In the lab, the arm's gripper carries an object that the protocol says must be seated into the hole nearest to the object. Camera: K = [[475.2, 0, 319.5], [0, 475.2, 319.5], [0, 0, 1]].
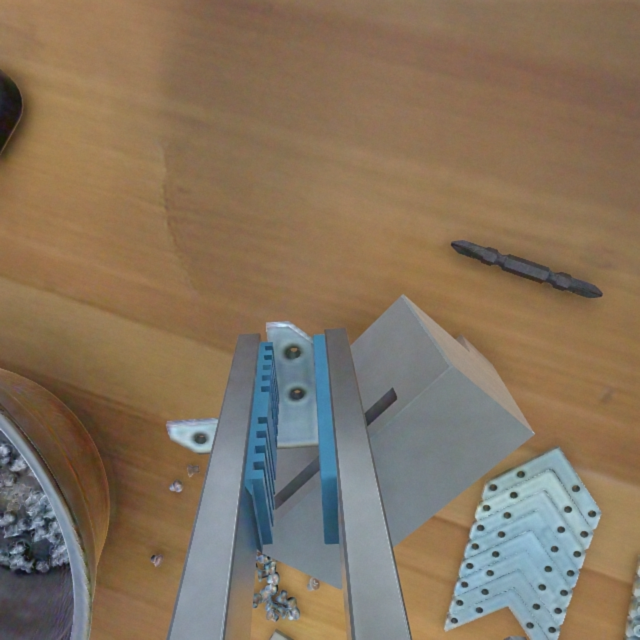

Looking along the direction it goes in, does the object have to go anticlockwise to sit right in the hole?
Yes

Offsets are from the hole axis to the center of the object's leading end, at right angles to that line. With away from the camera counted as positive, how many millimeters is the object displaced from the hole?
5 mm
